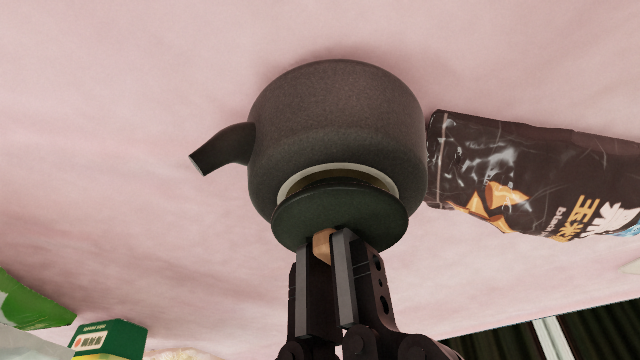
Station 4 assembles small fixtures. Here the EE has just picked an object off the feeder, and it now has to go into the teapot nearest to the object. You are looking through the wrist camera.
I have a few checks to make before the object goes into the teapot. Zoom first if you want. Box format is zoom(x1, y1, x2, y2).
zoom(250, 40, 480, 270)
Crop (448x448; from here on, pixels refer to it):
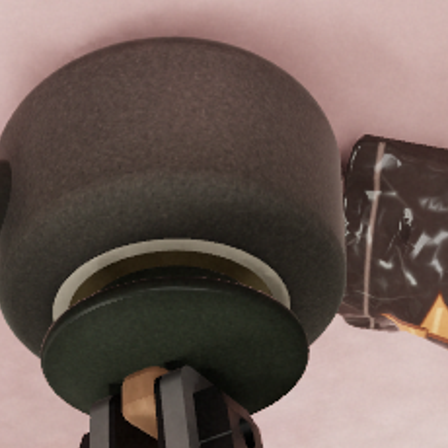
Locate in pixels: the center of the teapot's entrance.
[170, 319]
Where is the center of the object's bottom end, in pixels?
[171, 322]
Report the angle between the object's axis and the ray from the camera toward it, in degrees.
54
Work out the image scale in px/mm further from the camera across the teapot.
2.4
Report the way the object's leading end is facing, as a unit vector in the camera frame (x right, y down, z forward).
[-0.01, -0.76, 0.64]
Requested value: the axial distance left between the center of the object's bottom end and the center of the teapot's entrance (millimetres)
4
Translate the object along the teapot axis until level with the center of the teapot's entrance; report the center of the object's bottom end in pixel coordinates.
[171, 310]
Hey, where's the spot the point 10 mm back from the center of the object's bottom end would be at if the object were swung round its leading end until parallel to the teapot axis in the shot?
[173, 357]
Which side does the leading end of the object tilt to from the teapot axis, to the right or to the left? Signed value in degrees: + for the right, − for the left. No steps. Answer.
0
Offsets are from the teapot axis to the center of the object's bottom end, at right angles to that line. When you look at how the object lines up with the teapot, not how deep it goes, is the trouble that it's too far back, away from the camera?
No
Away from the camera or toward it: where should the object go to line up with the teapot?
Away from it
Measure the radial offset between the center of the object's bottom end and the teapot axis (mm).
4
